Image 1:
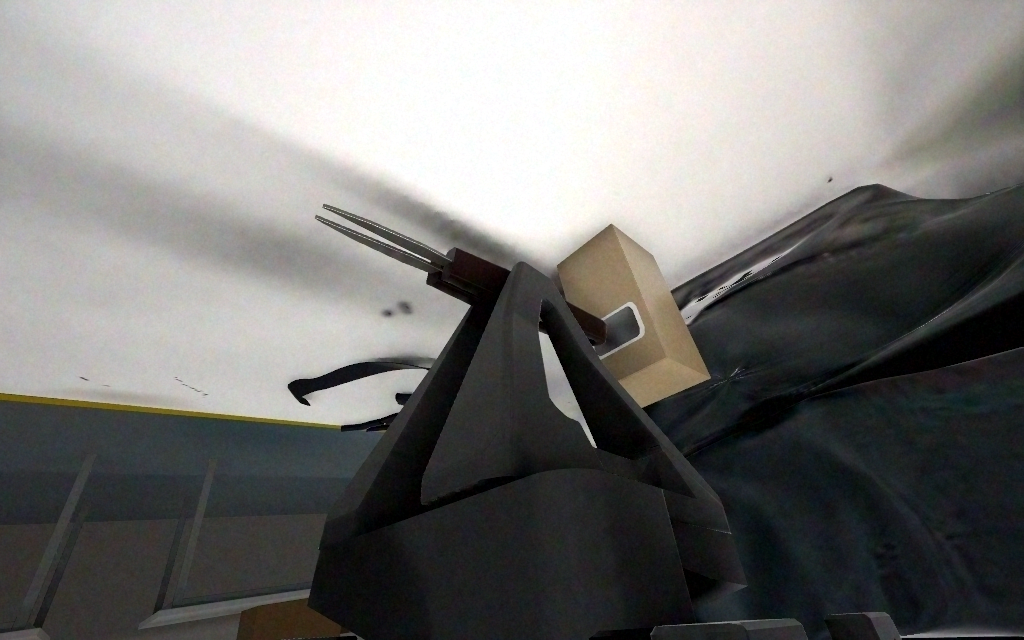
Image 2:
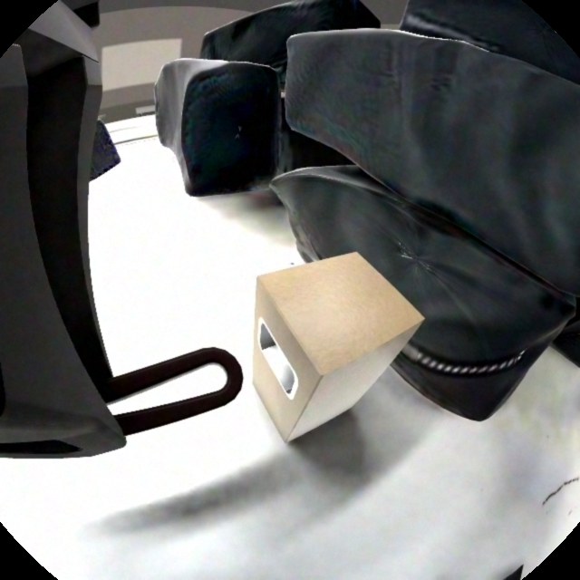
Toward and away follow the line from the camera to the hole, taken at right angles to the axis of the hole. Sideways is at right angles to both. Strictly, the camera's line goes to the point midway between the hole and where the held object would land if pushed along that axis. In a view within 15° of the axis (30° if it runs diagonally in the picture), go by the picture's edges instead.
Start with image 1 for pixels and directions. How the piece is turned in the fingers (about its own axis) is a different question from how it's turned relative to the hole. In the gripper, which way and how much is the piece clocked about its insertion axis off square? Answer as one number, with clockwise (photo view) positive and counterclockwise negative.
22°
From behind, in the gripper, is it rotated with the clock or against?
with
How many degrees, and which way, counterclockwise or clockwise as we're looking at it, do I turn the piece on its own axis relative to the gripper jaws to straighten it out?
22 degrees counterclockwise
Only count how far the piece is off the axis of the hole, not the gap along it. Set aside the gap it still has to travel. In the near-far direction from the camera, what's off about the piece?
It's too near the camera.
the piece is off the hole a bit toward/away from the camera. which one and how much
toward, 3.4 mm
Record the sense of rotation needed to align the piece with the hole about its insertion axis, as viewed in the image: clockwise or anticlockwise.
anticlockwise
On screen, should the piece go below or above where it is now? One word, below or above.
above
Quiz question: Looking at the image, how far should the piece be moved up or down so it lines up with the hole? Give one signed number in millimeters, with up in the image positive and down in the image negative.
+4.9 mm
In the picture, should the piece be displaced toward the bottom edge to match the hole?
No
